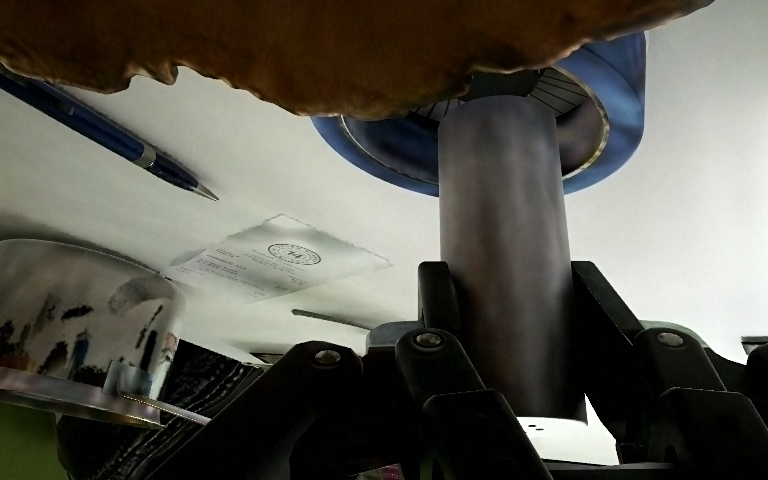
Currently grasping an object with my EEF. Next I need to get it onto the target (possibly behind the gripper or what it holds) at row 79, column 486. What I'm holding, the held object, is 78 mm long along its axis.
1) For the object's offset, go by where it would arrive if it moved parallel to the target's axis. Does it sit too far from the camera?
No.
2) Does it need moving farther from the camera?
Yes.
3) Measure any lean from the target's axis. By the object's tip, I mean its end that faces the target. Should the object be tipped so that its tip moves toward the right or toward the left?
Its tip should move toward the right.
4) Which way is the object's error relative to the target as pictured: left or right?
Right
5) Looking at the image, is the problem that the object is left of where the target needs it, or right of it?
It's right of it.
